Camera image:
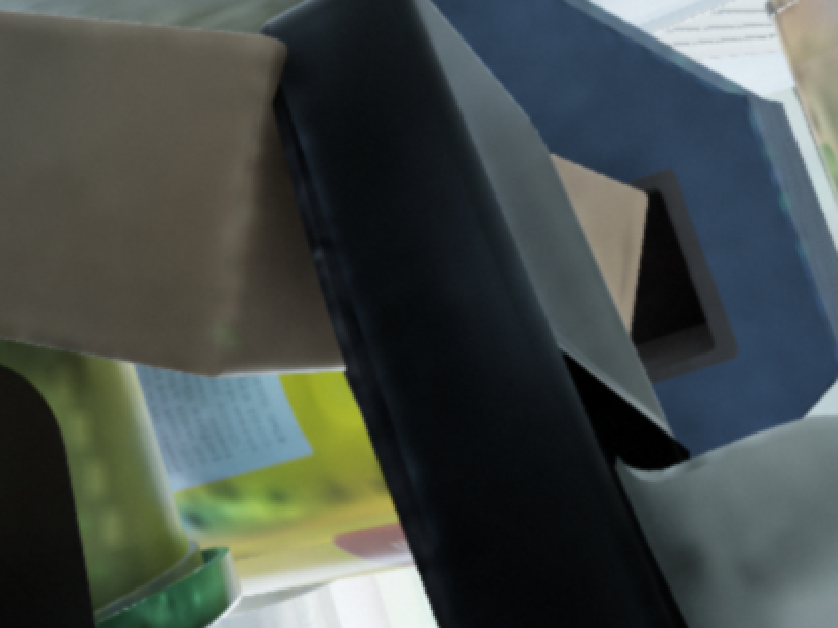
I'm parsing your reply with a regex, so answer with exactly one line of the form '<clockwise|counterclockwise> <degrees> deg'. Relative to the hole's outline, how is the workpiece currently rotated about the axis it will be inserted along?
clockwise 26 deg
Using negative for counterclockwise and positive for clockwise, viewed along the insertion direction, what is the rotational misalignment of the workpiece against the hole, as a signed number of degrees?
+26°
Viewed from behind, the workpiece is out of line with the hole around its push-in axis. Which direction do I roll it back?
Counterclockwise
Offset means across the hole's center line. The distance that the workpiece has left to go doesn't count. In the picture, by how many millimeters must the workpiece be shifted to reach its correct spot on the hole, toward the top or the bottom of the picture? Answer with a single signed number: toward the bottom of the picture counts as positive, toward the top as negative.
+7 mm
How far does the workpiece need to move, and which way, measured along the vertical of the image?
7 mm toward the bottom
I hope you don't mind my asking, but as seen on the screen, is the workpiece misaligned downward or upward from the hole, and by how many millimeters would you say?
Upward, 7 mm
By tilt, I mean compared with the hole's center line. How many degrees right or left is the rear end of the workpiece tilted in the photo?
3° left.
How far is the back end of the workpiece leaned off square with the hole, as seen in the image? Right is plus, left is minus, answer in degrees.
-3°
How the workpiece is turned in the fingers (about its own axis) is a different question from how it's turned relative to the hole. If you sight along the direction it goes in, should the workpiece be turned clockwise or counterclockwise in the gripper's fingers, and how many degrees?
Counterclockwise, 35 degrees
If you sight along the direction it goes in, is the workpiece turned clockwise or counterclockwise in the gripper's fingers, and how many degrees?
Clockwise, 35 degrees
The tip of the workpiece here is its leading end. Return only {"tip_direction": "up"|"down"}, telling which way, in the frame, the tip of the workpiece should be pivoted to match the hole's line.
{"tip_direction": "up"}
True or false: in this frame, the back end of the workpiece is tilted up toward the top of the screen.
True
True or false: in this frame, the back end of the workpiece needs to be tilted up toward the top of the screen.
False
